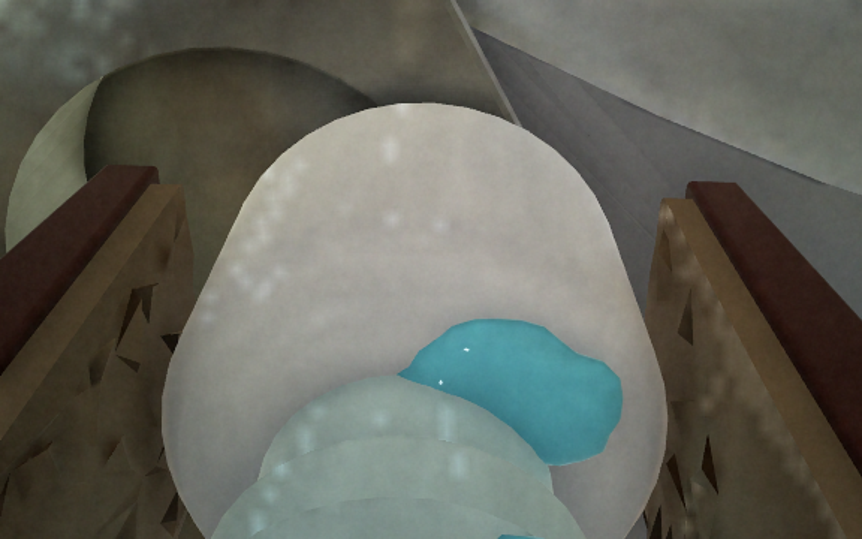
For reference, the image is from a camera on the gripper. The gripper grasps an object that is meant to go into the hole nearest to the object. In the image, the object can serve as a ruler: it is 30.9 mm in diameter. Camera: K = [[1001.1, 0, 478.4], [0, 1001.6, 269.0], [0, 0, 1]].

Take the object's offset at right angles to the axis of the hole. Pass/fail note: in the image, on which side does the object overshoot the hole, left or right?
Right

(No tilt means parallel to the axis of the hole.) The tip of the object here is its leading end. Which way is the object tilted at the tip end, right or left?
Right

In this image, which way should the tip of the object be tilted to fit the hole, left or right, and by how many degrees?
Left, 4 degrees
